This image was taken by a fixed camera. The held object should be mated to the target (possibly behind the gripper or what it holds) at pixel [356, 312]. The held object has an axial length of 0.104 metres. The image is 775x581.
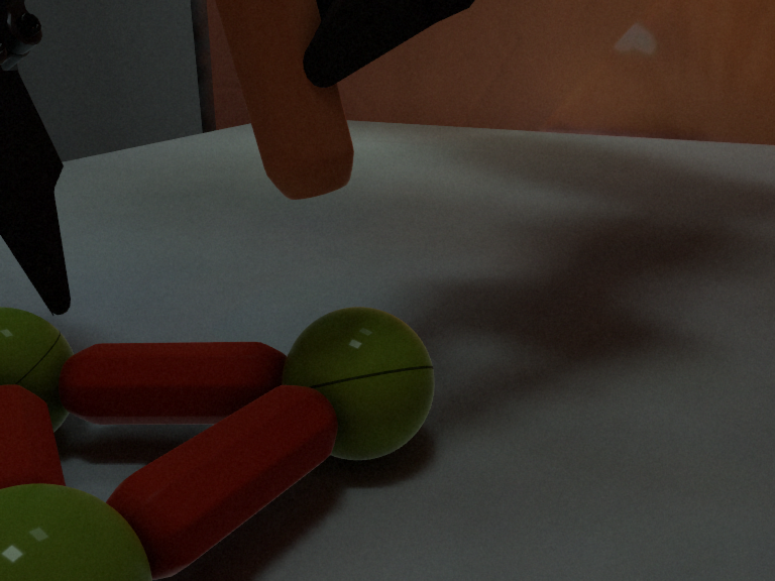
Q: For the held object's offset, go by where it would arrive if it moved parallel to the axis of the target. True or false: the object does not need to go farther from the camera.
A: False
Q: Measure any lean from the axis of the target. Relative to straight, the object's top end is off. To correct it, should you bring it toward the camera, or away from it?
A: toward
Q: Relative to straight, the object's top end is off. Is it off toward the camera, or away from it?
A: away
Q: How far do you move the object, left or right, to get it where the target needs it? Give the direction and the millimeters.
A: 1.0 mm right
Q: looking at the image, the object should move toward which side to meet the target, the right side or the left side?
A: the right side
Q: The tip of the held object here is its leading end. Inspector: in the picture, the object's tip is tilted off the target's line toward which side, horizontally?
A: Right
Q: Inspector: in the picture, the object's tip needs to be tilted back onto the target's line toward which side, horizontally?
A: Left
